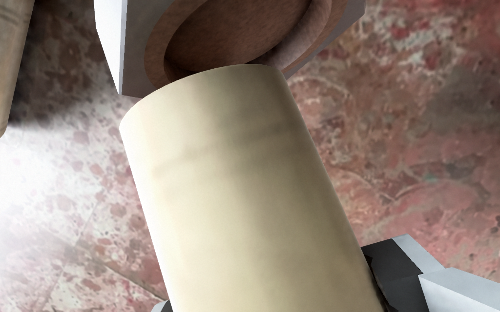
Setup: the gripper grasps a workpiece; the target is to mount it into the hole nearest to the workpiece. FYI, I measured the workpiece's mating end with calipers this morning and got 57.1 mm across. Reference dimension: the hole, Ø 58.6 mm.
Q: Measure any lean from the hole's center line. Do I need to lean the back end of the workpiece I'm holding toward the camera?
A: Yes.

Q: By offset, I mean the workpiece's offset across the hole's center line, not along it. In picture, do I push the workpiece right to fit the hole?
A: Yes

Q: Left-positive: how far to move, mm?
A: -20.5 mm

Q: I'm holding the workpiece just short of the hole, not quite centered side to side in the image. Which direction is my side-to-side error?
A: Leftward.
